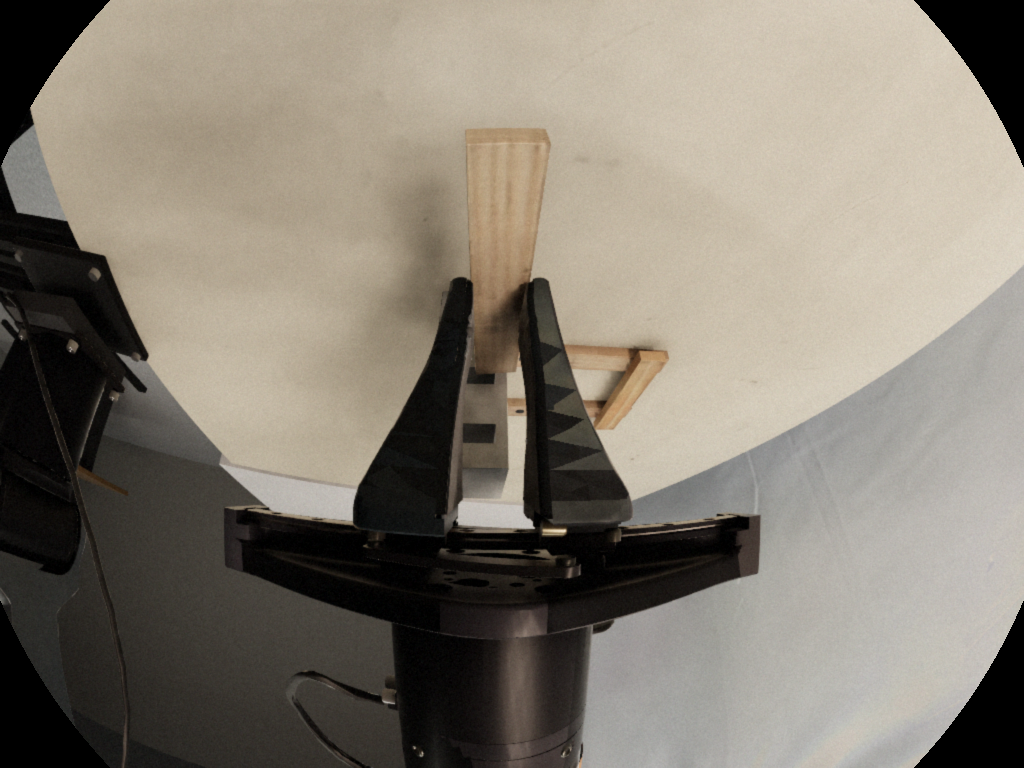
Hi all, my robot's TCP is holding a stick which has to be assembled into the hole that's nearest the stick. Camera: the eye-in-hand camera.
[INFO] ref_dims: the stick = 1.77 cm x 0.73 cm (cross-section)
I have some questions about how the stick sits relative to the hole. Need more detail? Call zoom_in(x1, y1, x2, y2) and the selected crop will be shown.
zoom_in(420, 250, 580, 410)
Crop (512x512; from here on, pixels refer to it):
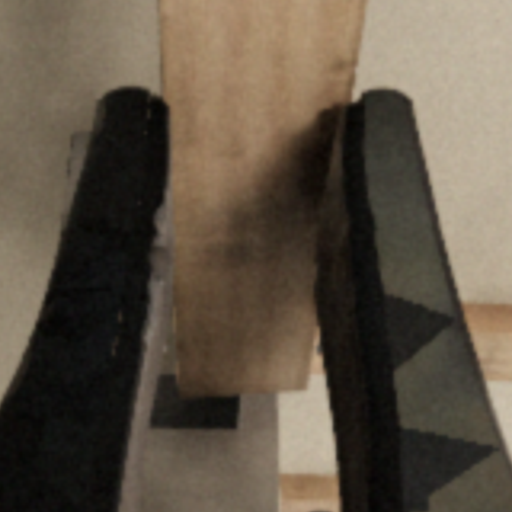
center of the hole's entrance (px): (173, 401)
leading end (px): (241, 372)
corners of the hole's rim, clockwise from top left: (106, 372), (242, 376), (242, 430), (103, 426)
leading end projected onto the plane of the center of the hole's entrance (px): (240, 385)
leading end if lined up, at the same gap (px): (173, 388)

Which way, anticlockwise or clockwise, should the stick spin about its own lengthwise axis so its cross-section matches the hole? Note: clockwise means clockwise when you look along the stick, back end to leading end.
clockwise

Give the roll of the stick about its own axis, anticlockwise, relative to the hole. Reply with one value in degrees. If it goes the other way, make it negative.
5

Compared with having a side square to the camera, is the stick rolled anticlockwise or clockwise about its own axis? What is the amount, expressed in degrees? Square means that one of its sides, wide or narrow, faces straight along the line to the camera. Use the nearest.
anticlockwise, 7°

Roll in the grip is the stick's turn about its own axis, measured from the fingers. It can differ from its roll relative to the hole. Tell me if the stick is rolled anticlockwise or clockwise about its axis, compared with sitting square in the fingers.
anticlockwise

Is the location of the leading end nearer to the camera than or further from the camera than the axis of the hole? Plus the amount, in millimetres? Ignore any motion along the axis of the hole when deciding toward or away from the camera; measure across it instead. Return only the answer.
further, 3 mm

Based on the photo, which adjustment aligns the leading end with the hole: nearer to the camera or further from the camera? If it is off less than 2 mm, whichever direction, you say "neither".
nearer

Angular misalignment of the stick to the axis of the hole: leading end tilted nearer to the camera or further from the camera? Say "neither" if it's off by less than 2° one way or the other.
further

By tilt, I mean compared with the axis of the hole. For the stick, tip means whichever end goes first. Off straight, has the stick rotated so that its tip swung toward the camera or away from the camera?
Away from the camera

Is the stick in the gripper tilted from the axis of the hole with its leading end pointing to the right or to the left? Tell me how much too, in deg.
right, 2°
